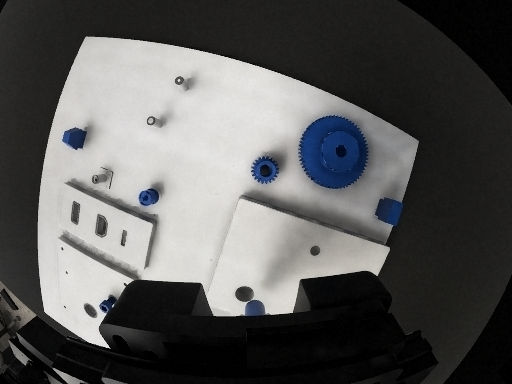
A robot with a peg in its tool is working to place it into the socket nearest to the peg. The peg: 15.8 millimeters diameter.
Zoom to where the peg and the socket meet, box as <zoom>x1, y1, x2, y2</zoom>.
<zoom>170, 260, 270, 360</zoom>
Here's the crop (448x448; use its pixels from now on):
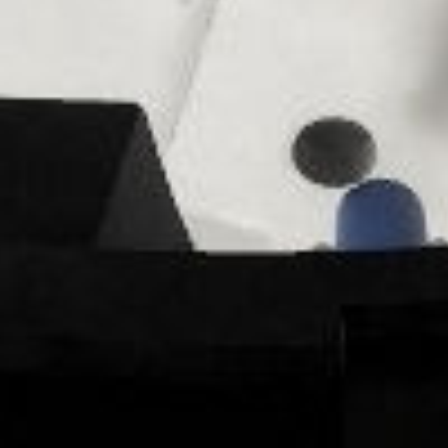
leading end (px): (380, 217)
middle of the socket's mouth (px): (334, 153)
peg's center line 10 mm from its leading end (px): (381, 238)
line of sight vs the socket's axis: 32.4°
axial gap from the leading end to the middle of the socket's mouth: 22.2 mm
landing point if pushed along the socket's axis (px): (378, 153)
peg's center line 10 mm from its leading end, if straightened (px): (381, 250)
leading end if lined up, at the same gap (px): (332, 217)

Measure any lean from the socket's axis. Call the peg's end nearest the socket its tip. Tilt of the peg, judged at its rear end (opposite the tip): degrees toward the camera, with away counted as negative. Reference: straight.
13.5°

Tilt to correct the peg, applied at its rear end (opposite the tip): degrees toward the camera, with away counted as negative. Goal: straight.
-13.5°

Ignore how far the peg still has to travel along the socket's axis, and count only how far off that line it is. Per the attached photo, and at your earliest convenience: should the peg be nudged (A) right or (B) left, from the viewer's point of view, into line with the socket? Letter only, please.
B
